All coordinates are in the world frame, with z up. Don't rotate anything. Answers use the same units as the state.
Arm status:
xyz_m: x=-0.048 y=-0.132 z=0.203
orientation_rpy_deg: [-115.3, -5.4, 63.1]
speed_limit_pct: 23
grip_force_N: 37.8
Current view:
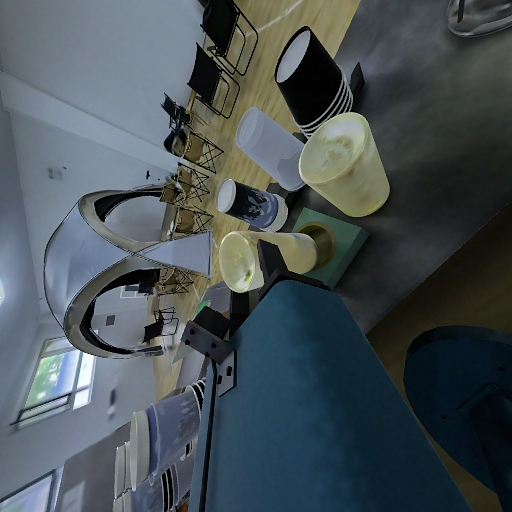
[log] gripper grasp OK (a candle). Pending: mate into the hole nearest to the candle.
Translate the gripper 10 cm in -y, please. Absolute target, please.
x=-0.048 y=-0.232 z=0.203
